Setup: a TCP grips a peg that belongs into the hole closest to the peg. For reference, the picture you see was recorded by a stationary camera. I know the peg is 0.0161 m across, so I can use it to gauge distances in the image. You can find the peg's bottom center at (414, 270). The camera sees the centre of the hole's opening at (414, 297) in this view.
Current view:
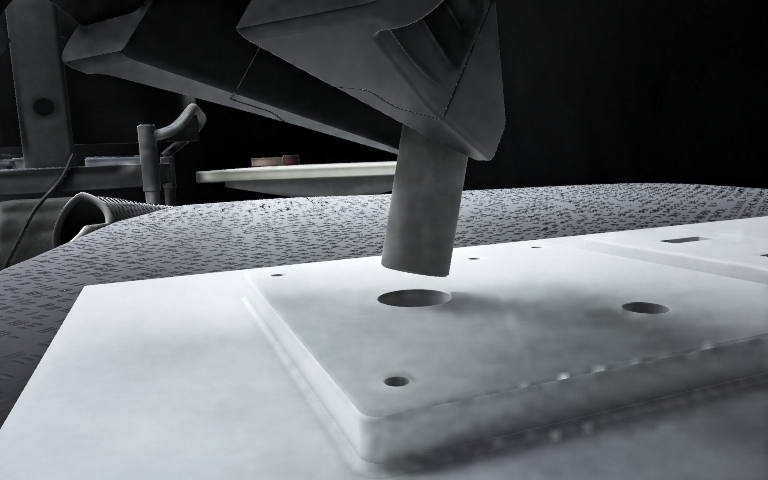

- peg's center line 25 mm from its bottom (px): (431, 165)
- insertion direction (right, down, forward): [0.04, 0.99, 0.14]
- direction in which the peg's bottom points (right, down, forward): [-0.15, 0.99, 0.04]
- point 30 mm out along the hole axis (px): (410, 168)
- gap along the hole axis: 6.2 mm
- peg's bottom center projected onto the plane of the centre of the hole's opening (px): (415, 296)
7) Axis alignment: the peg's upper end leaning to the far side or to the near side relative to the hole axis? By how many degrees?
far side, 6 degrees
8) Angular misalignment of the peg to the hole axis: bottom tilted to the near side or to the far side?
near side
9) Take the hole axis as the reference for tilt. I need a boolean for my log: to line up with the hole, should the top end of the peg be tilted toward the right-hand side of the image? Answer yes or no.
no
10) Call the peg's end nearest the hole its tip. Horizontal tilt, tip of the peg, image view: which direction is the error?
Left
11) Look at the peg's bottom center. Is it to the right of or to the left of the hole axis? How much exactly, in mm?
right, 0.2 mm
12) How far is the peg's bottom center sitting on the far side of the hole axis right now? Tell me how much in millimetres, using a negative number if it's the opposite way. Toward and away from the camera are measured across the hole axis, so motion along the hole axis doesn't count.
0.5
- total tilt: 12 degrees
